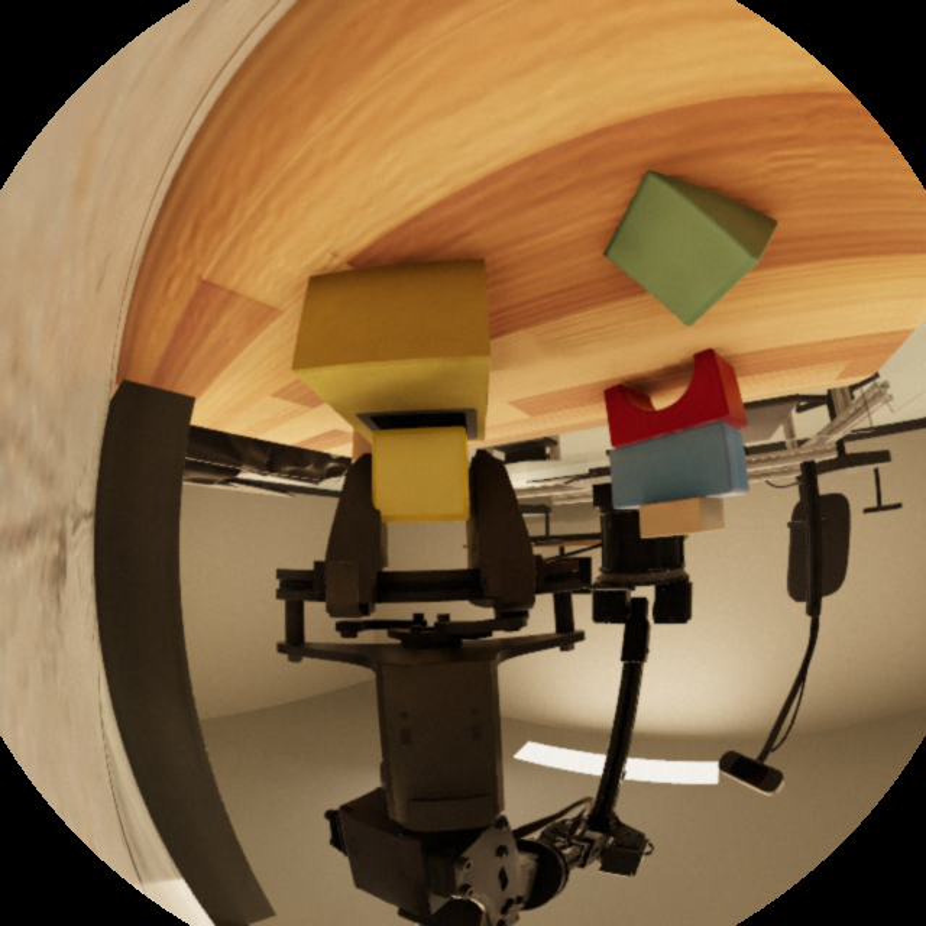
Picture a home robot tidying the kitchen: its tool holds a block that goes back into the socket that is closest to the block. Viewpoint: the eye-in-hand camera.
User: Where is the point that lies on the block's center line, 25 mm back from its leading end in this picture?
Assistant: (425, 508)
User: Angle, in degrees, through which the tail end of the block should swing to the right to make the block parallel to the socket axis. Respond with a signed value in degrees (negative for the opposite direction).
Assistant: -0.9
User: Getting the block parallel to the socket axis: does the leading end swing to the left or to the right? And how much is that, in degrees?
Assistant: Right, 0.9°
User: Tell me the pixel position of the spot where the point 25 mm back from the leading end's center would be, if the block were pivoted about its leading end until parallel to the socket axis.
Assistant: (424, 508)
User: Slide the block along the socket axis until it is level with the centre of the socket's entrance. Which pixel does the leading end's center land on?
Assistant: (424, 427)
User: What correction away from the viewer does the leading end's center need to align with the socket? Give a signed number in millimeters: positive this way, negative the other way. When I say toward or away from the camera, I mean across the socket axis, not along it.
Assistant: 0
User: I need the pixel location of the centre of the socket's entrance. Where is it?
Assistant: (422, 427)
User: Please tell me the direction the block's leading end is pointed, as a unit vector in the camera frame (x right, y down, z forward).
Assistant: [-0.03, -0.99, 0.13]
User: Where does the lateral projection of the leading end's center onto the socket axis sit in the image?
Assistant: (422, 436)
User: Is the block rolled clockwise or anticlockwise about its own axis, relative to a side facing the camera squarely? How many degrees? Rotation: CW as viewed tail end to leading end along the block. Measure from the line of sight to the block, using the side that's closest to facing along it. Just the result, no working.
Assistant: Anticlockwise, 8.1°
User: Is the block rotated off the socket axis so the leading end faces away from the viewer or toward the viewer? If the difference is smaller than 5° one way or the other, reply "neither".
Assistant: neither
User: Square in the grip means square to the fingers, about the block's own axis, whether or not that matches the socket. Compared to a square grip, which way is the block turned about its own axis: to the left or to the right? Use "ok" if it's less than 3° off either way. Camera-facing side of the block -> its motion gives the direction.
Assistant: Left
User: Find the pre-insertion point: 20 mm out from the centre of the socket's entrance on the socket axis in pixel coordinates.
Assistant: (422, 484)
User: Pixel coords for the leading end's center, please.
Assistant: (424, 435)
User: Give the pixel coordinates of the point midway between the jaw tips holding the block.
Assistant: (425, 463)
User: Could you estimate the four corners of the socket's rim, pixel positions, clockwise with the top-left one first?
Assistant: (368, 416), (465, 412), (467, 437), (389, 439)
